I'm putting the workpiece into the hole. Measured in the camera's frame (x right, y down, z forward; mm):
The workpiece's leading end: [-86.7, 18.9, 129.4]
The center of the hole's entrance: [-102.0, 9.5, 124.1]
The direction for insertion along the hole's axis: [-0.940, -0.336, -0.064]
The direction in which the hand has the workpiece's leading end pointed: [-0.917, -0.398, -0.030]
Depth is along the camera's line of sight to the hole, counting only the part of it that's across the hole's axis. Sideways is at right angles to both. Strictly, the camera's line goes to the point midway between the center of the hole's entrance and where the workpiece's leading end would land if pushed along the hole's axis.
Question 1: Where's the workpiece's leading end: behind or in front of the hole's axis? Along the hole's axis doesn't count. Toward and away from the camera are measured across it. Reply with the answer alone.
behind

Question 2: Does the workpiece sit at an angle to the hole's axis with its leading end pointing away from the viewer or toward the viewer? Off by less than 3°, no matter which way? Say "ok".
ok

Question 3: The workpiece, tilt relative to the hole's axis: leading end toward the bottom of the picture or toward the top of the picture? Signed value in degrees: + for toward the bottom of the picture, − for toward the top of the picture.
-4
